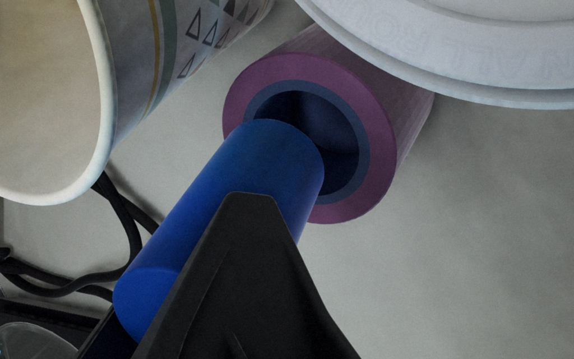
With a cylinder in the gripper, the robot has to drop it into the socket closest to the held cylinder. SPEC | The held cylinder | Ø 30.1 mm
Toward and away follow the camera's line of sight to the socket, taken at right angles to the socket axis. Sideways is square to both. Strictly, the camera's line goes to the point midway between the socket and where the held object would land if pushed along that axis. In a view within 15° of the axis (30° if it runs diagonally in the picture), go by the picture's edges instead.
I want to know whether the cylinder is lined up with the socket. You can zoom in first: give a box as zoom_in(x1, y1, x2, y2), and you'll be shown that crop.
zoom_in(200, 20, 430, 250)
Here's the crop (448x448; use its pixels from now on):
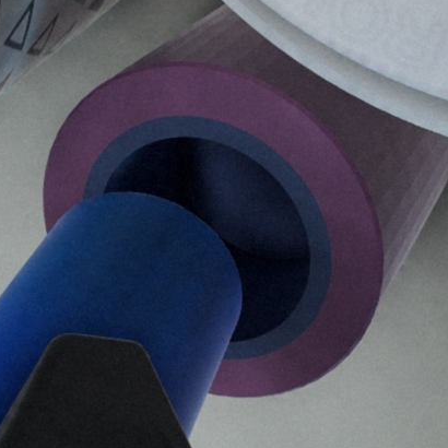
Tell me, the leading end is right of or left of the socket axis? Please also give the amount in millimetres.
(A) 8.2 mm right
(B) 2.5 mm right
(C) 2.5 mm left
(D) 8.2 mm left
C
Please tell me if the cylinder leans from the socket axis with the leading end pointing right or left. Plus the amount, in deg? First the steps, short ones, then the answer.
Leading end at (142, 282)
10 mm back along its center line: (120, 320)
If it were straight, that would be at (110, 314)
The difference has a component of 11.1 px right
At about 7.29 px/mm, that's 11.1 / 7.29 = 1.5 mm
Its rear end leans asin(1.5 / 10) = 9° that way, so its leading end points left
So: 9 deg left
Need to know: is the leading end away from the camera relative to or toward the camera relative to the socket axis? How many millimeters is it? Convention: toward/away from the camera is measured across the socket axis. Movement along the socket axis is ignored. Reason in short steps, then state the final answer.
Leading end at (142, 282), socket at (200, 244)
Gap along the axis ≈ 17.2 mm
Pushed straight in, it lands at (189, 232)
Its miss has a component of 0.6 px toward the camera
Scale that way ≈ 5.19 px/mm
Offset = 0.6 / 5.19 = 0.1 mm
So: 0.1 mm toward
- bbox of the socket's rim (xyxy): [99, 137, 310, 342]
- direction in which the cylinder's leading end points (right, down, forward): [0.27, -0.55, 0.79]
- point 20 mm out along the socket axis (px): (145, 303)
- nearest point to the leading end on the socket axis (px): (154, 294)
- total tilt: 9 deg
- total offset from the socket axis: 2.5 mm
